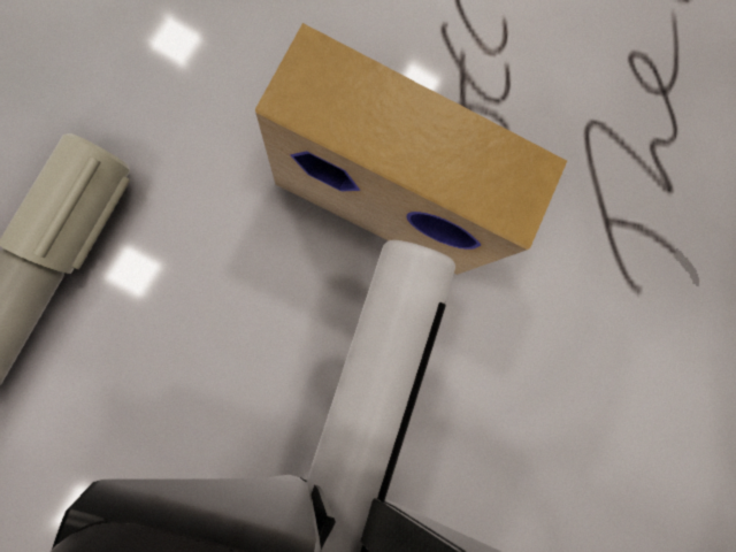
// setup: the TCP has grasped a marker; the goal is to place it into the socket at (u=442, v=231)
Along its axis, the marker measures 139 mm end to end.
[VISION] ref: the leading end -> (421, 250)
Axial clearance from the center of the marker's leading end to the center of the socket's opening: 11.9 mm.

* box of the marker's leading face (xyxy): [385, 237, 456, 262]
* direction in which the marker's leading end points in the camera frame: [0.31, -0.95, 0.05]
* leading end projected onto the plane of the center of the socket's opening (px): (442, 204)
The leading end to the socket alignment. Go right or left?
right
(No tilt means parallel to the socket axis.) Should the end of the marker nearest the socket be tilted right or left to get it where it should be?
right
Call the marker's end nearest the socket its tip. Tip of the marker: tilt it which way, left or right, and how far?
7° to the right
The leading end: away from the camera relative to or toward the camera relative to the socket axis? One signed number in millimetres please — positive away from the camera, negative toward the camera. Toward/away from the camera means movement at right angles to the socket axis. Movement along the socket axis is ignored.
-19
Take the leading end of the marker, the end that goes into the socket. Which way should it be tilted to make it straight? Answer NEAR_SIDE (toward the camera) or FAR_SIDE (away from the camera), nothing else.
FAR_SIDE
